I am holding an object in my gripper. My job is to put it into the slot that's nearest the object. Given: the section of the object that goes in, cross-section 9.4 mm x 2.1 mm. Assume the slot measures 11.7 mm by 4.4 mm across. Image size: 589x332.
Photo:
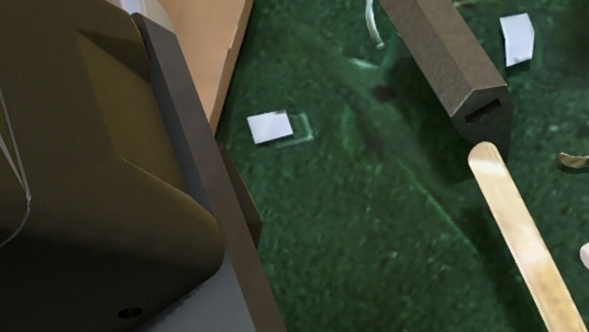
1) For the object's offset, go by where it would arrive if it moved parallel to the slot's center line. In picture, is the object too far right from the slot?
No

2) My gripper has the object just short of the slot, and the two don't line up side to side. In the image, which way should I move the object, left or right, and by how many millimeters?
Right, 6.9 mm

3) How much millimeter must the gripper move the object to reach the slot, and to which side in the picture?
6.9 mm to the right

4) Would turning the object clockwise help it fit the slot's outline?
Yes.

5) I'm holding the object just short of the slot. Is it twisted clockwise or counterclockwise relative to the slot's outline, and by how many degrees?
Counterclockwise, 23 degrees.

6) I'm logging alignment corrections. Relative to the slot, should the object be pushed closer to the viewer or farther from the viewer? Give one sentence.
It should be pushed farther from the viewer.

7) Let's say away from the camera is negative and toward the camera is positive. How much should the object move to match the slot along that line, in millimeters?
-2.1 mm

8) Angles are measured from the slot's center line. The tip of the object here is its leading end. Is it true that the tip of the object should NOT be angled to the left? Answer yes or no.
no

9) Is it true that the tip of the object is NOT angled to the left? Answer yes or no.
yes
